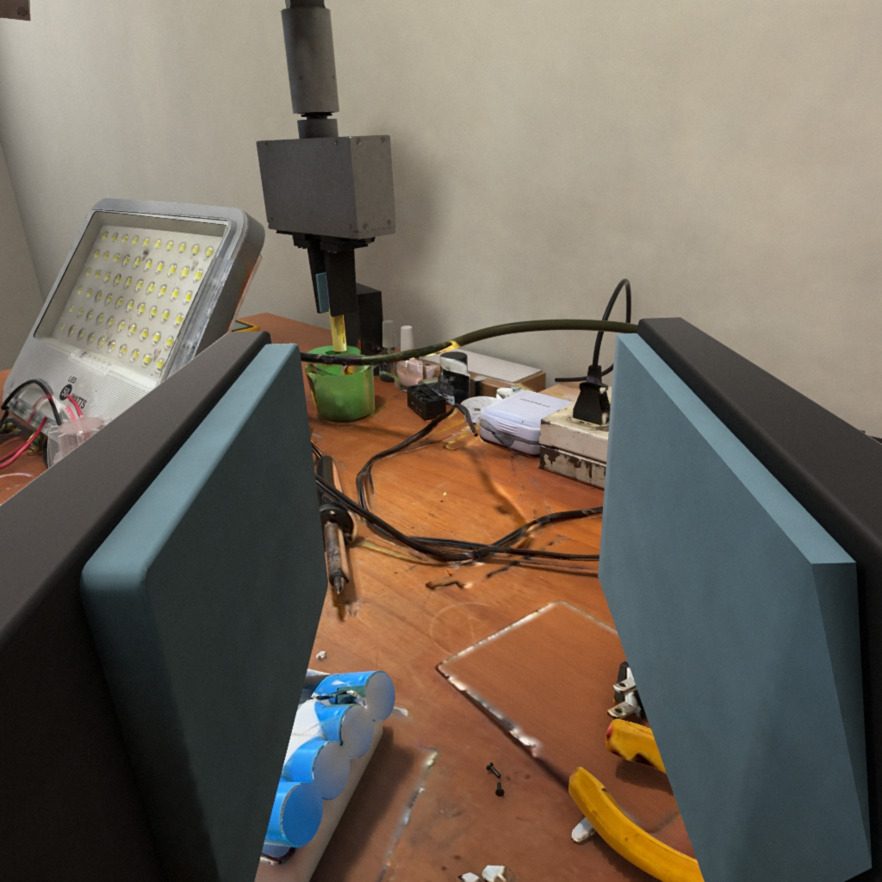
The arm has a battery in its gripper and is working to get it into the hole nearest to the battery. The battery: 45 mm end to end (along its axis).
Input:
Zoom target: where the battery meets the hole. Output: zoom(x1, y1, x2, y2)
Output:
zoom(290, 300, 390, 400)
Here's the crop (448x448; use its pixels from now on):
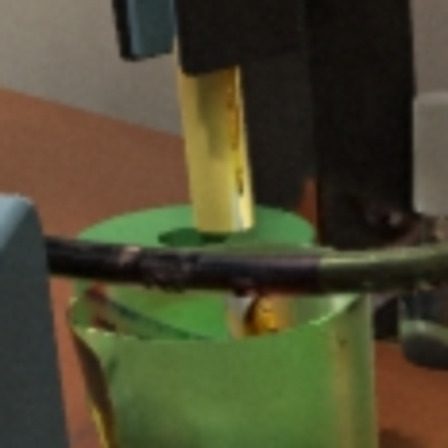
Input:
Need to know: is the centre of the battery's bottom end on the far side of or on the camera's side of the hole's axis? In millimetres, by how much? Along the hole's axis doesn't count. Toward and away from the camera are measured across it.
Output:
Hard to tell from this view: probably between 2.0 mm to the camera's side and 12.0 mm to the far side. I'd look again from closer, or from another side.
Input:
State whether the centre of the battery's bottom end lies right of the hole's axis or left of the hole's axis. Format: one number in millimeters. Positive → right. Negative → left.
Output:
+7.4
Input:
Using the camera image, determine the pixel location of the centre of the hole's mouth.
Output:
(192, 238)
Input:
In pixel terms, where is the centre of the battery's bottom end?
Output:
(223, 226)
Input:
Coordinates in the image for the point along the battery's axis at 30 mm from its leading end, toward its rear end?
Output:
(210, 98)
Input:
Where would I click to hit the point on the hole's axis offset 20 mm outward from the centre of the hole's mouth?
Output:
(184, 153)
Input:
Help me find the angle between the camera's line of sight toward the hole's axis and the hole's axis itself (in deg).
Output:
73°
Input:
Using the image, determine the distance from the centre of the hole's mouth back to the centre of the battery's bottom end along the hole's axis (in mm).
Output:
1.3 mm
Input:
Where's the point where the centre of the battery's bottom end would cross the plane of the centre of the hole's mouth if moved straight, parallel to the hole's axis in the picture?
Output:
(224, 231)
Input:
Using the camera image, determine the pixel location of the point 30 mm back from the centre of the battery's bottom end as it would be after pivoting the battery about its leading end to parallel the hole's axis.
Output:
(212, 98)
